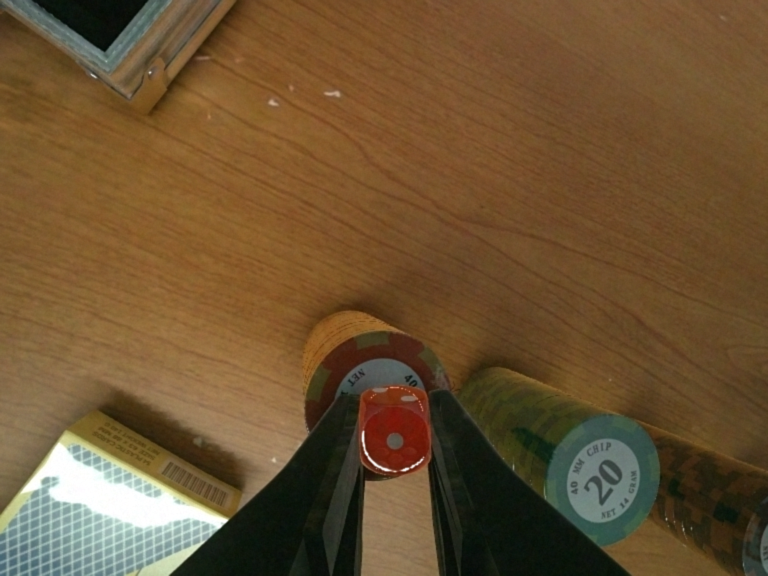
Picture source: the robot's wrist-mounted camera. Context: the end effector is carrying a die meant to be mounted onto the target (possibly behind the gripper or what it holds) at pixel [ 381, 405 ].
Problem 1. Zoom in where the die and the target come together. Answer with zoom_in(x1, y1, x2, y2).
zoom_in(260, 270, 550, 560)
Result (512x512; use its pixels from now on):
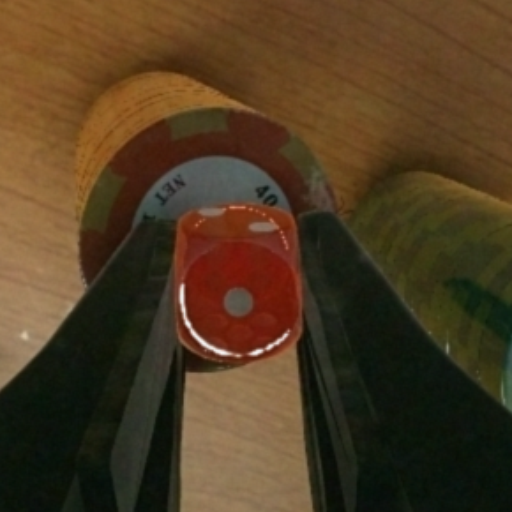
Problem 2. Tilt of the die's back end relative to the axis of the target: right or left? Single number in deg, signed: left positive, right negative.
13
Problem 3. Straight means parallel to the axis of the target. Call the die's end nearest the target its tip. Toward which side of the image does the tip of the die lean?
Right
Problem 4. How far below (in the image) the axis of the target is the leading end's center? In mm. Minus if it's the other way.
1.8
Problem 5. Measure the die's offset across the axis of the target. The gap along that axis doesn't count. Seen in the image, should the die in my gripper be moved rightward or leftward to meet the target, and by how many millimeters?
Leftward, 3.1 mm
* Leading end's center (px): [237, 255]
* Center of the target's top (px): [214, 240]
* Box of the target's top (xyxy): [78, 106, 339, 373]
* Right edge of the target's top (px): [340, 231]
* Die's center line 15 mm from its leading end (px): [238, 299]
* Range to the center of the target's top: 10.8 cm
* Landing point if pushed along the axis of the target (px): [234, 250]
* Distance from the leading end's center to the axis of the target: 3.5 mm
